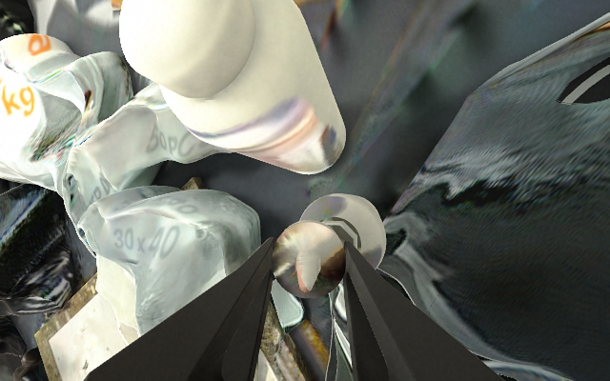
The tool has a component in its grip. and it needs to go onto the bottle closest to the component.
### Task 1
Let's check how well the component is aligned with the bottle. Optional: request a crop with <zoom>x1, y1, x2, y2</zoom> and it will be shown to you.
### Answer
<zoom>200, 160, 370, 330</zoom>
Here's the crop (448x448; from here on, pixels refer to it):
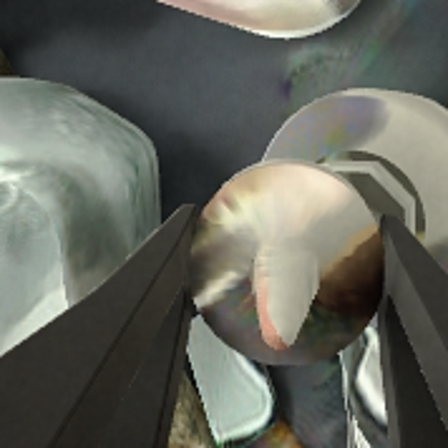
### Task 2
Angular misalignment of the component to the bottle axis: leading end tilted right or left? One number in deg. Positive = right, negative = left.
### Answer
-15
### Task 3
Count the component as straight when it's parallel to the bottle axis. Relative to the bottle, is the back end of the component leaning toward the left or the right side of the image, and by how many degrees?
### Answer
Toward the right side, 15 degrees
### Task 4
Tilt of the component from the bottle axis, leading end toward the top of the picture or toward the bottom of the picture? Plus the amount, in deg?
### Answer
Up, 1°
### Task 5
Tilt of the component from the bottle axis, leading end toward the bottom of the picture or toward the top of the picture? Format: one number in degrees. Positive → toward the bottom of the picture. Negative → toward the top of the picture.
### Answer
-1
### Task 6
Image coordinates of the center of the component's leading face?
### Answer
[287, 246]
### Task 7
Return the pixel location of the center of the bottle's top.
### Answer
[346, 229]
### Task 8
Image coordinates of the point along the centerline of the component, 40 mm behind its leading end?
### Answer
[279, 329]
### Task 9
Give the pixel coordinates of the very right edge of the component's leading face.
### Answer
[377, 247]
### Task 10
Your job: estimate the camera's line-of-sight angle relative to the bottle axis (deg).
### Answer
17°
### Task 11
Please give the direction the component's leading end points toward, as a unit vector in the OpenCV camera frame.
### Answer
[0.05, 0.02, 1.00]
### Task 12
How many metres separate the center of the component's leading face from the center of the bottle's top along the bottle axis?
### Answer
0.0149 m
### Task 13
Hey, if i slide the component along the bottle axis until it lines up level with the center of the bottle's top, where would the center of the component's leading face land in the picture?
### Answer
[305, 229]
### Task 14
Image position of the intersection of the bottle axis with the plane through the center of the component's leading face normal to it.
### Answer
[332, 246]
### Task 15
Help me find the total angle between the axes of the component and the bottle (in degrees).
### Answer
15°
